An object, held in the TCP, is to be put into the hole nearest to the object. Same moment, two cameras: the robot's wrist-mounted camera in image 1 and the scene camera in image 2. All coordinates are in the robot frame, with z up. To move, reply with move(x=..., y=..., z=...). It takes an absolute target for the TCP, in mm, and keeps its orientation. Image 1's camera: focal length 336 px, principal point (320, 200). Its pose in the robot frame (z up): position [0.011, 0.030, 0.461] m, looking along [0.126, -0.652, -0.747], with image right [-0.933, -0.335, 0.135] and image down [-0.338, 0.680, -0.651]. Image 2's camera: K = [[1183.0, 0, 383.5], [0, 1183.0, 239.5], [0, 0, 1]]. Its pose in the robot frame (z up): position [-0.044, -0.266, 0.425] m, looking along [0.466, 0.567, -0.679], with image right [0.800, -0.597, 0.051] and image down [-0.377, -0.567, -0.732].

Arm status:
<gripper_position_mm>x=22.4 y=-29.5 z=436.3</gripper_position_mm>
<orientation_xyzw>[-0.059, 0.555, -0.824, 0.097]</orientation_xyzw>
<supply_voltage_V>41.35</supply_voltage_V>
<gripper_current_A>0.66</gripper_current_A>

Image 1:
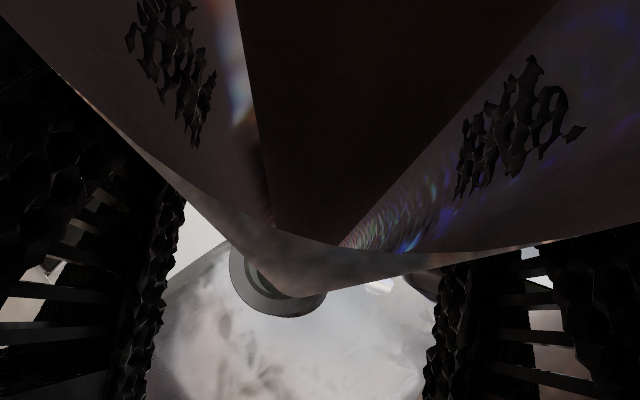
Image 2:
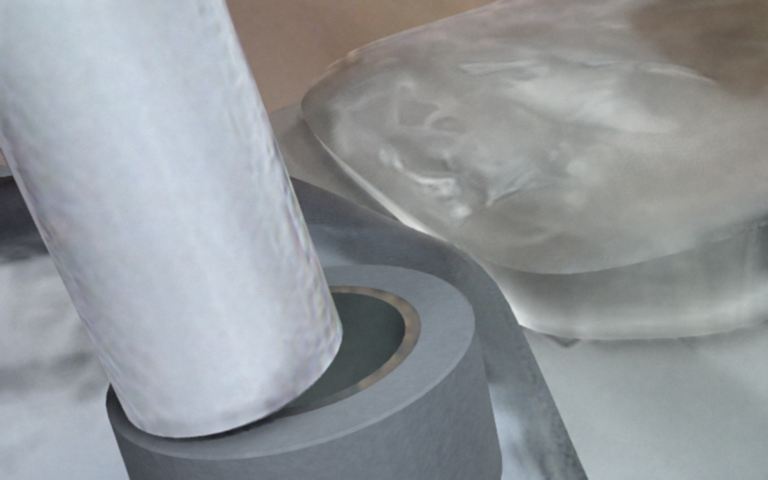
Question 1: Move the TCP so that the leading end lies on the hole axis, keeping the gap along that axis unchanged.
move(x=37.7, y=-27.8, z=435.5)
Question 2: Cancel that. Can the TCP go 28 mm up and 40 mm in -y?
move(x=22.4, y=-69.5, z=464.3)
